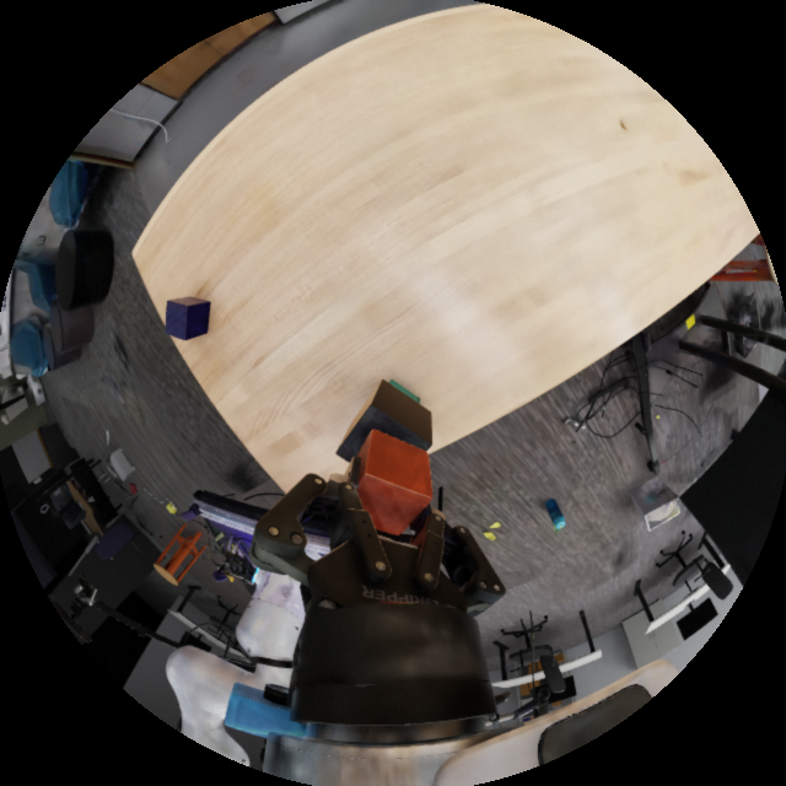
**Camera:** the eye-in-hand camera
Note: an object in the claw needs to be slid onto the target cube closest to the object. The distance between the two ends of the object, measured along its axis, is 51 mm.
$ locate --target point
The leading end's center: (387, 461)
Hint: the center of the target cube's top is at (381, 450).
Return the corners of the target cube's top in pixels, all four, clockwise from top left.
(370, 403), (433, 445), (391, 488), (334, 454)
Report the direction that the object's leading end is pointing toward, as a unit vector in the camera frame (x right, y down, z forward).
[0.03, -0.43, 0.90]
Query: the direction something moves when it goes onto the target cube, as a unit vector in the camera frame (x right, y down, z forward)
[0.11, -0.37, 0.92]
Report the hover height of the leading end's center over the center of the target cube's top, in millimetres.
25
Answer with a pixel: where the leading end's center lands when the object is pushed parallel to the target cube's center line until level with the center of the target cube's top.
(391, 445)
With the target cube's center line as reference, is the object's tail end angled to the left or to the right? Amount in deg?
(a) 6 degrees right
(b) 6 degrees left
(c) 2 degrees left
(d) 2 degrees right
a
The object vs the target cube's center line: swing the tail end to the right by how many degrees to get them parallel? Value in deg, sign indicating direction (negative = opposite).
-6
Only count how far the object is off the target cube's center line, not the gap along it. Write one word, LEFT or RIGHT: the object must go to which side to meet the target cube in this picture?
LEFT
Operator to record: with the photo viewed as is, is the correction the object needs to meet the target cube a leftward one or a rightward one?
Leftward
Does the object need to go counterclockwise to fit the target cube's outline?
No
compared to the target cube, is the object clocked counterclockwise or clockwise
counterclockwise
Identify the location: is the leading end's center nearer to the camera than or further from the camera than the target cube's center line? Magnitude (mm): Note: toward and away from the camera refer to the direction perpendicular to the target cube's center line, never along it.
8 mm nearer
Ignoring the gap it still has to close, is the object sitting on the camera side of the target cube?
Yes
